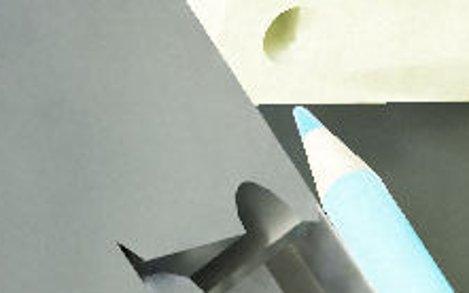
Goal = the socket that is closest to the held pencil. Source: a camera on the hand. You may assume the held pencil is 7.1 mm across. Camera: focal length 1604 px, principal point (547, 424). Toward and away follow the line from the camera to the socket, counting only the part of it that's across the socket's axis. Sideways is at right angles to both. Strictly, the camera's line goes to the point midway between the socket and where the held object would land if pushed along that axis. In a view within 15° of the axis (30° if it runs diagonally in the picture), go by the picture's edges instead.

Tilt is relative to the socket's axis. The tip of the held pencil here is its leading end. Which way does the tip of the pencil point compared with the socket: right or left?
Right
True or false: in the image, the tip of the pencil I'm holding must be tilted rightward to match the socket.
False
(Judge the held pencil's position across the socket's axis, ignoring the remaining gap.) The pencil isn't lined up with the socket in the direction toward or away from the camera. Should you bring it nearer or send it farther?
Nearer
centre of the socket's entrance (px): (292, 35)
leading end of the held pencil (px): (297, 108)
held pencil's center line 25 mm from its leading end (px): (392, 258)
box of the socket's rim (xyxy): [263, 6, 320, 64]
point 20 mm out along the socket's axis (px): (387, 132)
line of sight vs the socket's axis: 46 degrees
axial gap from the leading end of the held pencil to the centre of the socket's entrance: 0.006 m
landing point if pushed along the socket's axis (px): (271, 80)
